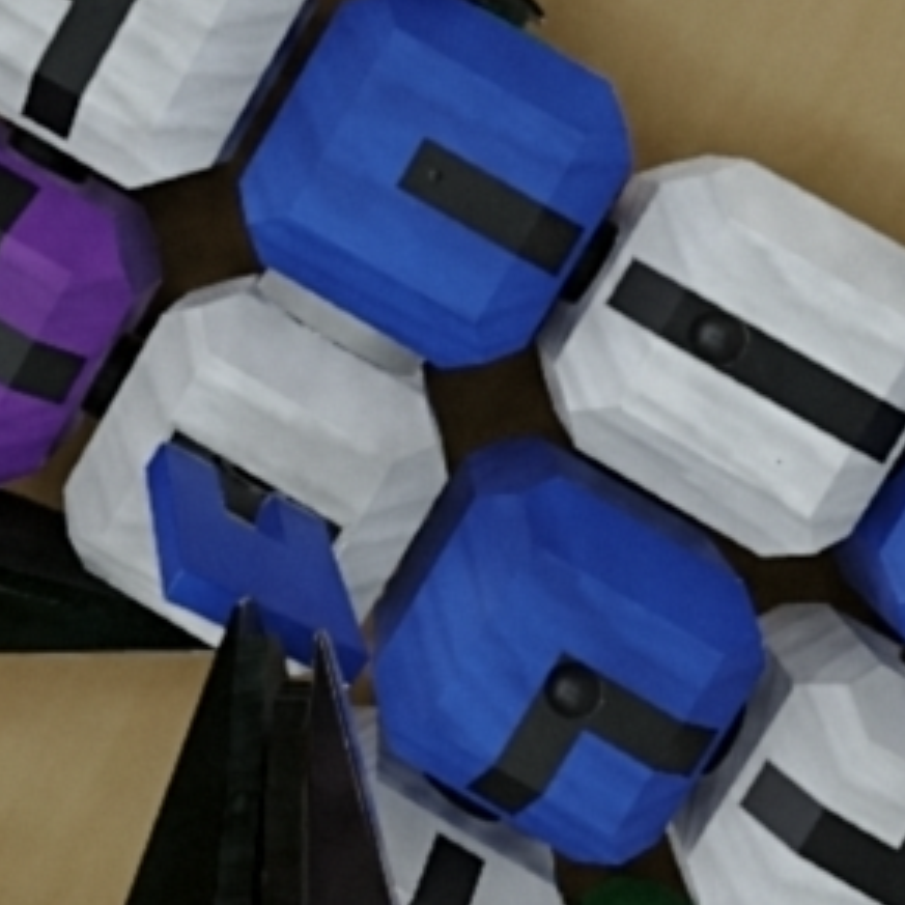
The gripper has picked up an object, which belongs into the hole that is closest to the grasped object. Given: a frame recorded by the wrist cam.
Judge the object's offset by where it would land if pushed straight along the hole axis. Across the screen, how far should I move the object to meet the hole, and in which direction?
1 mm to the right
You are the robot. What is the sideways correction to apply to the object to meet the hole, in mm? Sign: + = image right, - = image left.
+1 mm
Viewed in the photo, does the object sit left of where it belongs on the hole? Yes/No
Yes
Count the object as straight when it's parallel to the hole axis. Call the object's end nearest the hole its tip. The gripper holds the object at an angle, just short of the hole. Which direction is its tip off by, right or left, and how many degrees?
Left, 11.9 degrees
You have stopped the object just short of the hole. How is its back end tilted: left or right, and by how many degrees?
Right, 11.9°
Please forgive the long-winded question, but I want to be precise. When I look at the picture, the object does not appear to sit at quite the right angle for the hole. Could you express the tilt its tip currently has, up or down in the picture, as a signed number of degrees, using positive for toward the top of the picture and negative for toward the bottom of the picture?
+15.5°
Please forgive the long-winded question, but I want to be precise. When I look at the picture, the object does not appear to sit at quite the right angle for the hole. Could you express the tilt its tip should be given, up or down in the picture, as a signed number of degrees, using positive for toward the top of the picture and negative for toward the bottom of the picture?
-15.5°
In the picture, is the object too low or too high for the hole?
It's too high in the picture.
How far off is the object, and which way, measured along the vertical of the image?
2 mm toward the top
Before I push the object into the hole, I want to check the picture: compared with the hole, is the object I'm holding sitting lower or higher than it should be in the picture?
higher
